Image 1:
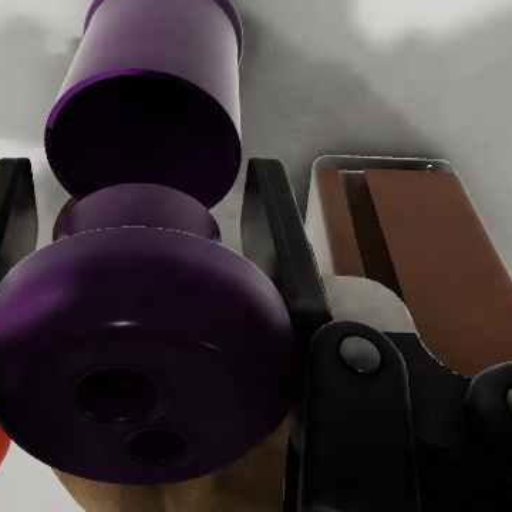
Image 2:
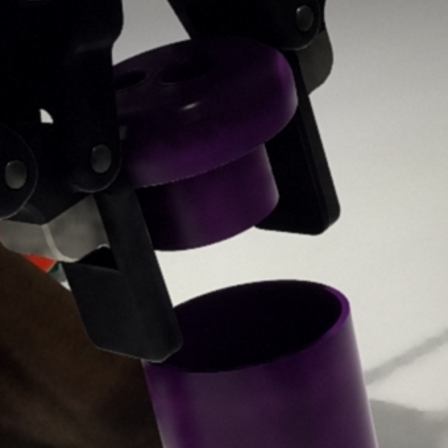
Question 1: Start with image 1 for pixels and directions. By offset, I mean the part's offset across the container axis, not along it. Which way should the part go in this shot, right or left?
It should go left.

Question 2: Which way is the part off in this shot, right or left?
It's off to the right.

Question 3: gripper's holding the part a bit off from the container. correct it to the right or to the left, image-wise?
to the left

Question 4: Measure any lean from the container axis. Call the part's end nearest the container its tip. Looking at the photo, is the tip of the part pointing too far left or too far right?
It's pointing too far left.
